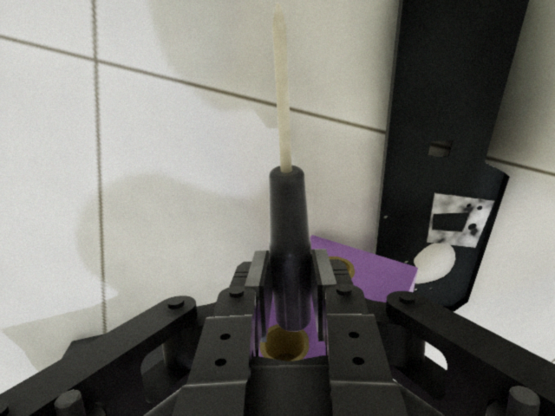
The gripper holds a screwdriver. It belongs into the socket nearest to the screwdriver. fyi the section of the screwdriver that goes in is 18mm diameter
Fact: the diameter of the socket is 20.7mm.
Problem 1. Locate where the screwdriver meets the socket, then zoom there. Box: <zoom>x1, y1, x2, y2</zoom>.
<zoom>160, 186, 390, 416</zoom>
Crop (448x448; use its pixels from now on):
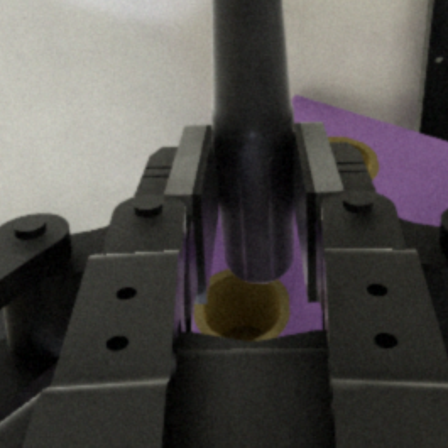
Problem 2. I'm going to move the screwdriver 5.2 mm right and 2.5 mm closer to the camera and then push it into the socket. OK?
Not yet. That move goes the wrong way. Shift the screwdriver 5.2 mm left and 2.5 mm closer to the camera. Then slide it straight in.
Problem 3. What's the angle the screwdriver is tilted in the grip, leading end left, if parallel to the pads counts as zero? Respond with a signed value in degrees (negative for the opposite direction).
0
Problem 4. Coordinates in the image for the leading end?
(259, 261)
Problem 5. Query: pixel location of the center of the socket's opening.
(241, 305)
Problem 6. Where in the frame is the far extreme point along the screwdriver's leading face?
(257, 236)
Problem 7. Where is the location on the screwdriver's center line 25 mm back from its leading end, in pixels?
(256, 188)
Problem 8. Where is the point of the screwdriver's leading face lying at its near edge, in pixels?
(261, 288)
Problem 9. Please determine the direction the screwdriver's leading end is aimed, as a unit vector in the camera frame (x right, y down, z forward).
[0.06, 0.85, 0.53]
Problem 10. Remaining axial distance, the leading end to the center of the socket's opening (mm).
13.8 mm
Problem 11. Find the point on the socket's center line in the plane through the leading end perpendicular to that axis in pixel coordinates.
(239, 270)
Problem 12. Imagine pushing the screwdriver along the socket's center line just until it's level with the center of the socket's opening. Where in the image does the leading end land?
(261, 296)
